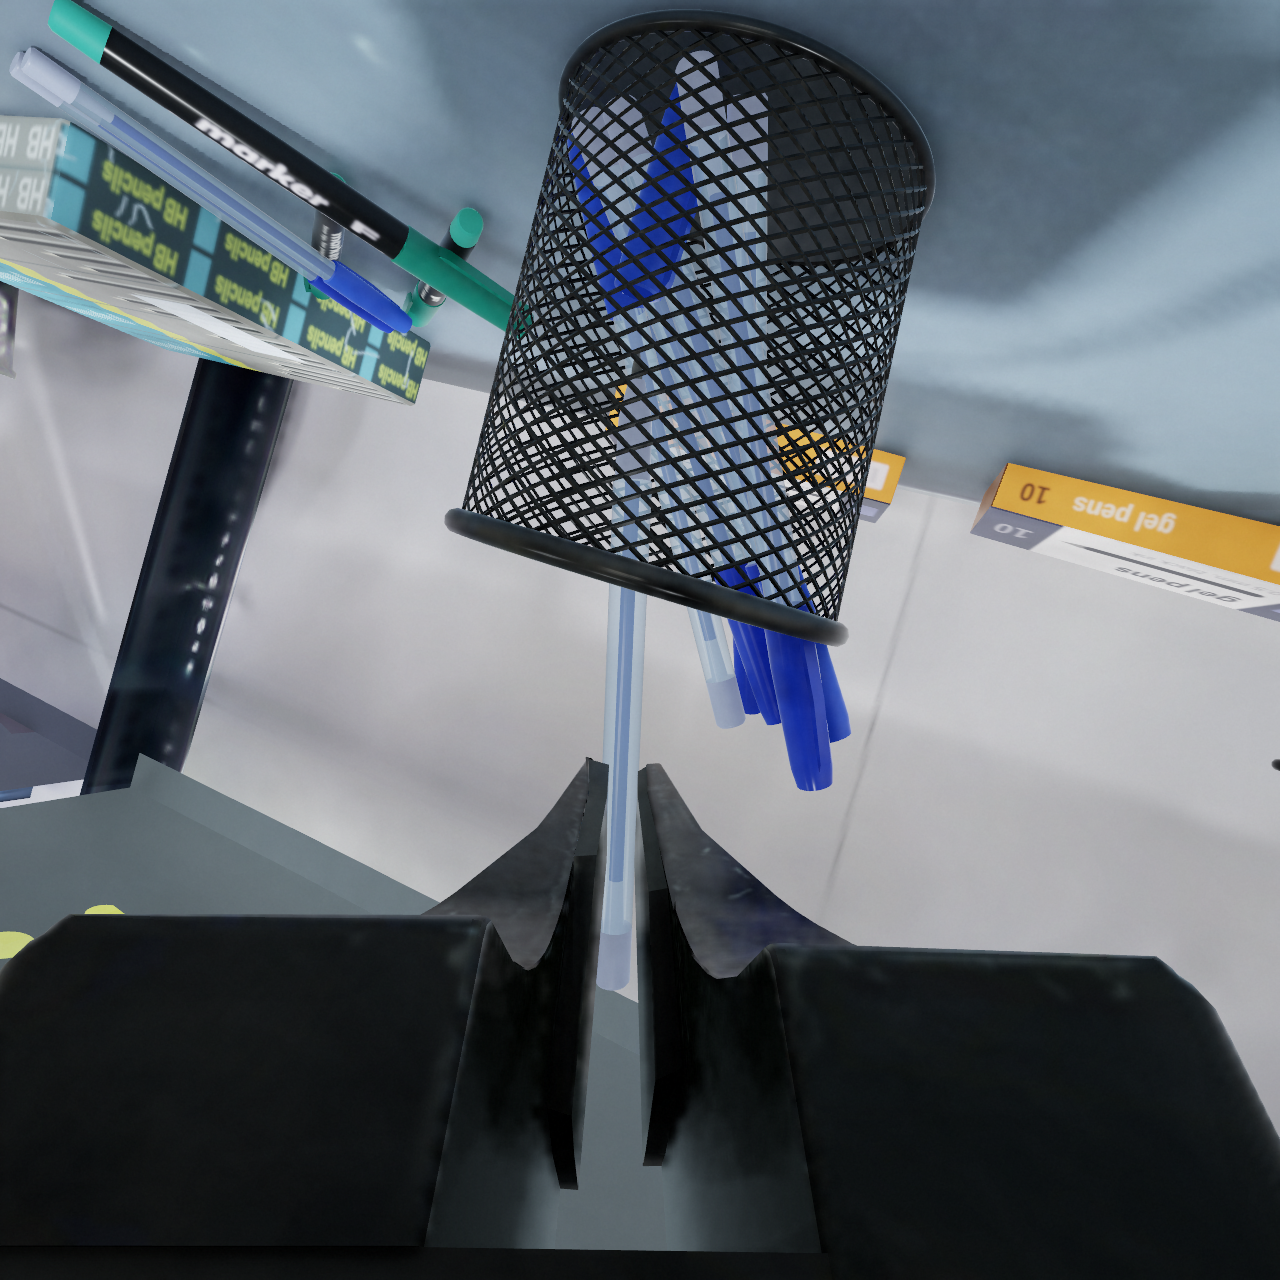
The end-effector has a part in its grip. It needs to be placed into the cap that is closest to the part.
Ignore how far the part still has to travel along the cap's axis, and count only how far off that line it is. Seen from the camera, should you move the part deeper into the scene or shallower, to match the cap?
Deeper
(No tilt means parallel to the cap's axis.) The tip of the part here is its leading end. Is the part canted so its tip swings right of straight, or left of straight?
Left
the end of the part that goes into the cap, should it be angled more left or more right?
right
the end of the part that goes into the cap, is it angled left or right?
left
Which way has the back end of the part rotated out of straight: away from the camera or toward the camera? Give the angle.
Toward the camera, 2°
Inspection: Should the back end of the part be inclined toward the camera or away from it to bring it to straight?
The back end should be inclined 2° away from the camera.
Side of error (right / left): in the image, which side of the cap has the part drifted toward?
Right
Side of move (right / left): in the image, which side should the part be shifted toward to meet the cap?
Left
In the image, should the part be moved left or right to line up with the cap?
Left
